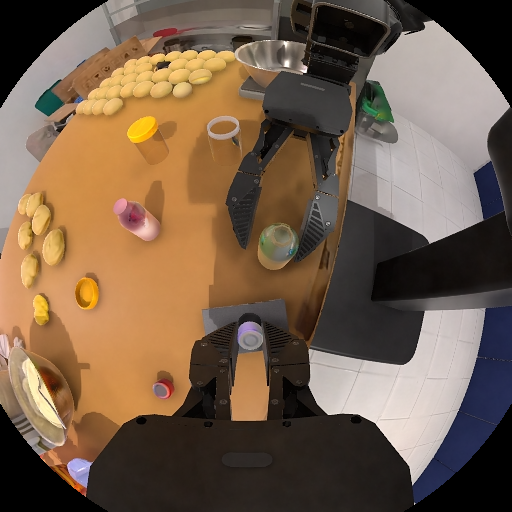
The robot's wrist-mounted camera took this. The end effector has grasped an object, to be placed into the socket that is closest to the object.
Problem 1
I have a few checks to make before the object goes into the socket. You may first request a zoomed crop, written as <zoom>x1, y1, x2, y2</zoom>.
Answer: <zoom>190, 260, 290, 360</zoom>
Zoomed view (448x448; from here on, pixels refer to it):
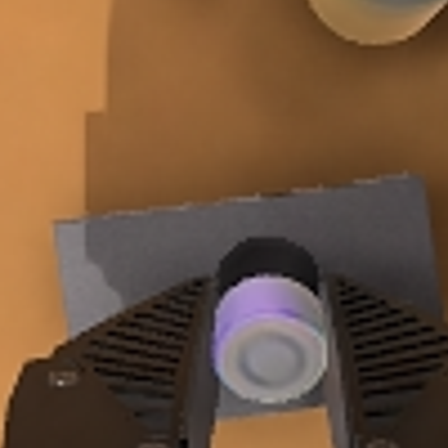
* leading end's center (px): (269, 319)
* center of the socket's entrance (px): (267, 290)
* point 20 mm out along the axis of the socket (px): (266, 302)
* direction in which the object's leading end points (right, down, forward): [-0.04, -0.18, 0.98]
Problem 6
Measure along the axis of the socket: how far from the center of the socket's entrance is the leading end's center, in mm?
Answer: Hard to tell when looking along the axis: roughly 0 to 10 mm. A side view would settle it.
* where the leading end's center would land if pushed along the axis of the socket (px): (269, 316)
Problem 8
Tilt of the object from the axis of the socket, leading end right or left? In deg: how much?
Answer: 1° left
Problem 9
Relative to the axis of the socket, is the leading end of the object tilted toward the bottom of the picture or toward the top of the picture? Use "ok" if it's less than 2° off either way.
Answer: up
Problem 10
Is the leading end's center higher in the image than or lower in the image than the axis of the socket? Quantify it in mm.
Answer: 5.9 mm lower
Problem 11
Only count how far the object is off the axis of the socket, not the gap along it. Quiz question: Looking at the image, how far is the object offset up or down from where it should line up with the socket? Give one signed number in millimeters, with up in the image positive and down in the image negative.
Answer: -5.9 mm
